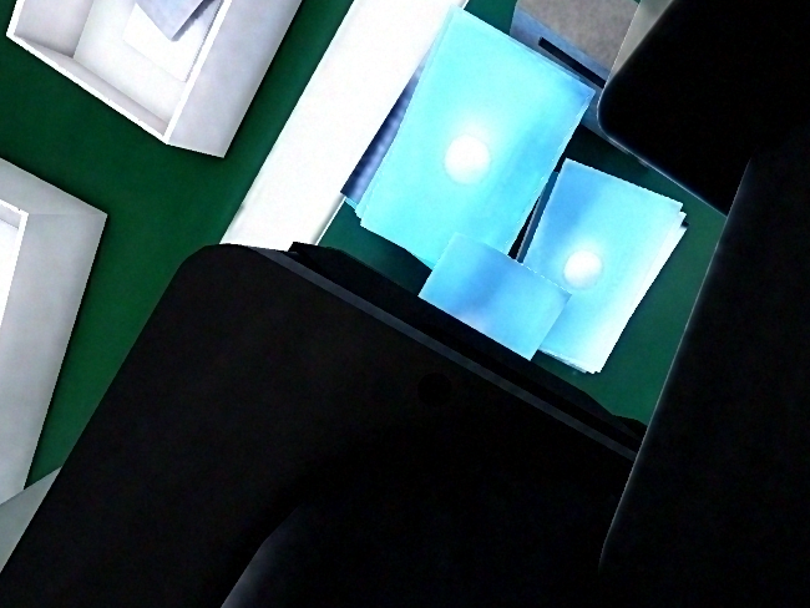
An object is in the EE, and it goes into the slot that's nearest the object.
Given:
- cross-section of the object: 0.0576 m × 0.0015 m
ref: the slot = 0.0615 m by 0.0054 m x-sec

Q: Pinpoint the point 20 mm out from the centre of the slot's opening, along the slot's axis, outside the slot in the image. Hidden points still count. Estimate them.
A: (576, 137)

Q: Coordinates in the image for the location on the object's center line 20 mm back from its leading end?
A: (491, 300)

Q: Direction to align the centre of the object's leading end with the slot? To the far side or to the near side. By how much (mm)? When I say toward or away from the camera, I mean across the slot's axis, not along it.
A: 2 mm to the near side

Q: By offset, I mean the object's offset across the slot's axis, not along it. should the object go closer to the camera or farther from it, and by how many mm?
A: closer to the camera, 2 mm

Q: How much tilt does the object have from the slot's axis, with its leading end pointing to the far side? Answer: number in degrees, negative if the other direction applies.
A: 5

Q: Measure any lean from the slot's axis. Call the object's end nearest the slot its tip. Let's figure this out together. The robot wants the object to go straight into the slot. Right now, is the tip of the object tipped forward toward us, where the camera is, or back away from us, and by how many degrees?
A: Back away from us, 5 degrees.

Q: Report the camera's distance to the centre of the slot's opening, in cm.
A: 14.7 cm

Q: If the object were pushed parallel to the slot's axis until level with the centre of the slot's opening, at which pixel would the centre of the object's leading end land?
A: (619, 96)

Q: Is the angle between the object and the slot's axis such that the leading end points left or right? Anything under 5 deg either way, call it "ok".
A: ok

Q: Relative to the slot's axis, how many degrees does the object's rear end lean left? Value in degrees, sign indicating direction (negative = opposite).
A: -1

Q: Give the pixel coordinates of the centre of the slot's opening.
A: (607, 87)

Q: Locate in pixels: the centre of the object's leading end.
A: (516, 260)

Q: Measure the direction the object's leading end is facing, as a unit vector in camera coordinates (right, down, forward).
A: [0.50, -0.86, -0.12]
